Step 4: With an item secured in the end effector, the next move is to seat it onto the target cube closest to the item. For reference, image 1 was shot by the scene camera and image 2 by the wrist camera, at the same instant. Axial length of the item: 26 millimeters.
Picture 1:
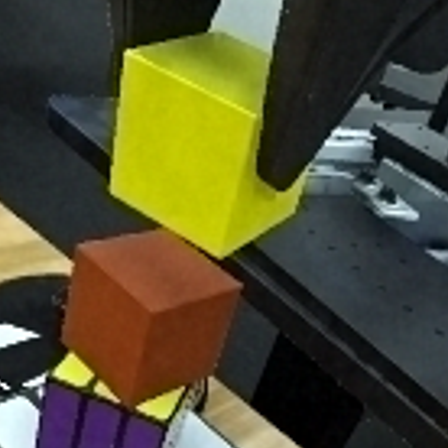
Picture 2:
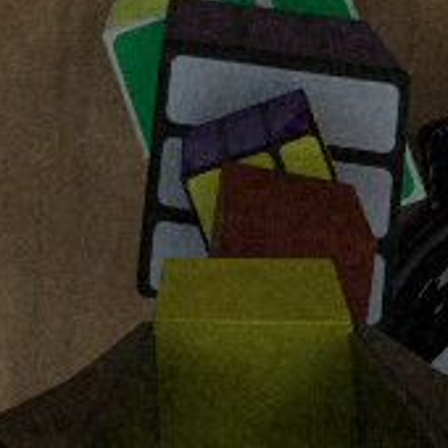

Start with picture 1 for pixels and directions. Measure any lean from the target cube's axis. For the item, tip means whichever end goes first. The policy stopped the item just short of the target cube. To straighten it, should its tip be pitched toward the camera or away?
Its tip should be pitched toward the camera.
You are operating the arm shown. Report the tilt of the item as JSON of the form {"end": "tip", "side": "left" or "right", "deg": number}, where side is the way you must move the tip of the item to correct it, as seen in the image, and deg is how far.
{"end": "tip", "side": "left", "deg": 3}
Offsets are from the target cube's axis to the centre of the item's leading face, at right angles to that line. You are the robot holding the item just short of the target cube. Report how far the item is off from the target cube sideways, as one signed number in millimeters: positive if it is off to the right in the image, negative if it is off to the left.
+5.2 mm
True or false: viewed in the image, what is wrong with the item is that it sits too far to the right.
True
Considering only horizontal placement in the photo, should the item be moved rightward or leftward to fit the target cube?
It should be moved leftward.
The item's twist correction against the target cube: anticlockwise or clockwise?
The twist correction is clockwise.
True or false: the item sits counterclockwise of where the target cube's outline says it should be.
True.
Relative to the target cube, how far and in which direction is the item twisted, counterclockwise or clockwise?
It's twisted 11° counterclockwise.
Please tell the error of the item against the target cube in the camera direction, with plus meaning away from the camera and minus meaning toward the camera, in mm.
-5.4 mm
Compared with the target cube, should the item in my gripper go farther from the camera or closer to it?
It should go farther from the camera.
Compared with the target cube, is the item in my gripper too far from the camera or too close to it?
It's too close to the camera.
